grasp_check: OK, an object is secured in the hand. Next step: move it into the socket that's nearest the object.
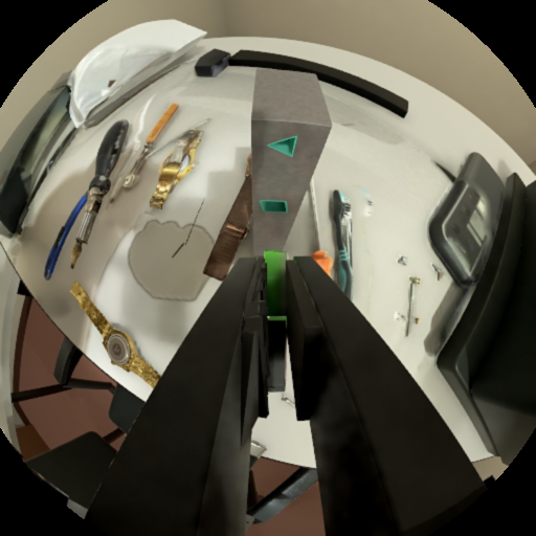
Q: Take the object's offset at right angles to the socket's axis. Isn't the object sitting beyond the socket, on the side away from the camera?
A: No
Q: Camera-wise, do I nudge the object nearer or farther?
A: farther
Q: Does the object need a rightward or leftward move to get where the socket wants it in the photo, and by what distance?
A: Leftward, 1 mm
